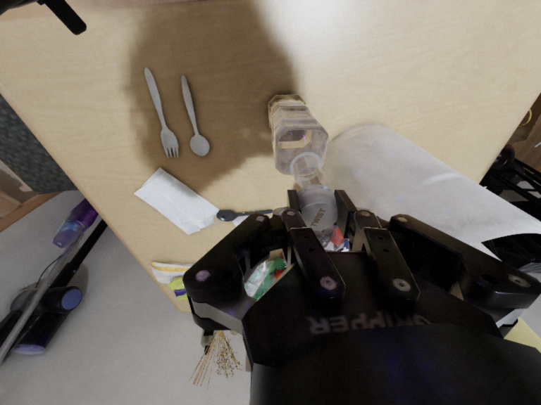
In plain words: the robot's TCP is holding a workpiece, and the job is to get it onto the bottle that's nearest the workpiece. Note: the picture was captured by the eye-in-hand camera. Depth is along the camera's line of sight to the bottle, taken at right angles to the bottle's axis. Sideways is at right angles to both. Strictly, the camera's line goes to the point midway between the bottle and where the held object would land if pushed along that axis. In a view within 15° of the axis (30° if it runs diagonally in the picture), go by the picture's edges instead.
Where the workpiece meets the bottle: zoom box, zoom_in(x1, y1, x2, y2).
zoom_in(260, 140, 360, 240)
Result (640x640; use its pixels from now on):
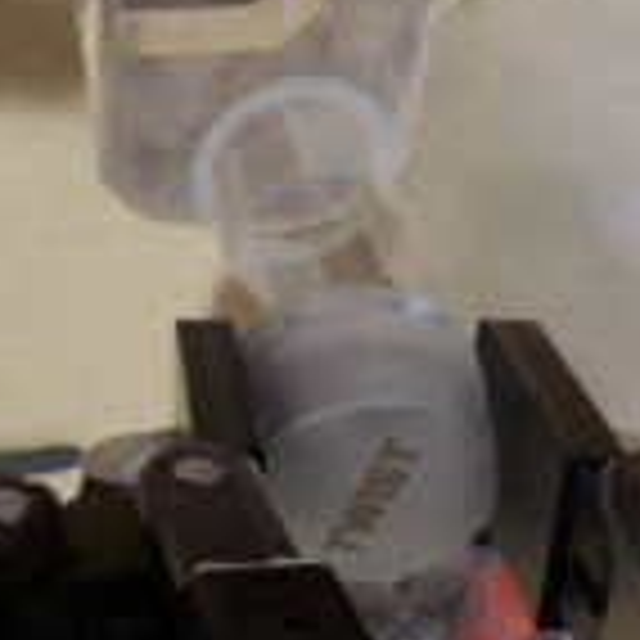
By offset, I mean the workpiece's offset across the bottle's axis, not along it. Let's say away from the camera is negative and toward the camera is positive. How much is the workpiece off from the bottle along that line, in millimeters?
-1.6 mm
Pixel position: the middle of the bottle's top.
x=319, y=243
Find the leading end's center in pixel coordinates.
x=348, y=383
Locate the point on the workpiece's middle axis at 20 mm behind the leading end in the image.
x=370, y=492
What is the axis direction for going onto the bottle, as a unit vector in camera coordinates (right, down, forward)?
[-0.04, -0.63, 0.78]
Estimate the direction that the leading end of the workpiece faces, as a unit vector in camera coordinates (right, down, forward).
[0.03, -0.65, 0.76]
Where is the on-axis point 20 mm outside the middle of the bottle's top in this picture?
x=348, y=322
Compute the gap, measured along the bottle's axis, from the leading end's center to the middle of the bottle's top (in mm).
30.0 mm
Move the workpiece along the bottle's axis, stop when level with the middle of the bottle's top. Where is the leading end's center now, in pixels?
x=305, y=257
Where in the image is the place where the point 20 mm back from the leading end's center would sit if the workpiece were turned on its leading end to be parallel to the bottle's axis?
x=384, y=488
